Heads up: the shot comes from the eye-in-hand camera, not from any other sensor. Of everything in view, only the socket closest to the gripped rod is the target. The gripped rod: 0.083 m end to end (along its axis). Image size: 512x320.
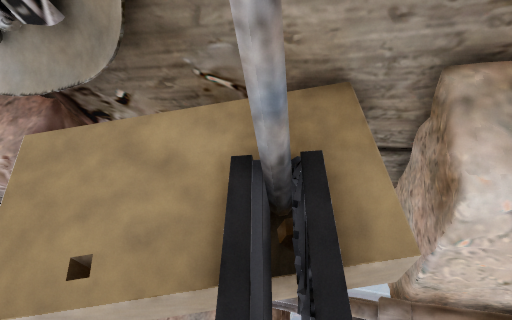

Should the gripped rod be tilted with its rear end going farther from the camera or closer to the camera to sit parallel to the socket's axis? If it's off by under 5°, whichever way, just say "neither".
neither

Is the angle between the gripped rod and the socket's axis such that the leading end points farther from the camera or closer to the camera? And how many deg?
1° closer

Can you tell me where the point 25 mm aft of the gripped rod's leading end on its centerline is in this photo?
(276, 168)

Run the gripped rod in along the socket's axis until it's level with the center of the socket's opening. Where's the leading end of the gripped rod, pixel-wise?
(281, 211)

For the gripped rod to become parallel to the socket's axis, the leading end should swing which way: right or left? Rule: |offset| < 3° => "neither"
neither

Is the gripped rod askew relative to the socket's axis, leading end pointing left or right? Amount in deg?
1° right

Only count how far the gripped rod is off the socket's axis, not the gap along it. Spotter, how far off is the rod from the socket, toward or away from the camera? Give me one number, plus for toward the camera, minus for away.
-8.7 mm

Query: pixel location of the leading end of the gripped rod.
(281, 206)

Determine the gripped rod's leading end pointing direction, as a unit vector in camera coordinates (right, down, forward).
[0.12, 0.56, 0.82]

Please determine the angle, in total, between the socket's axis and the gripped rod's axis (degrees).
1
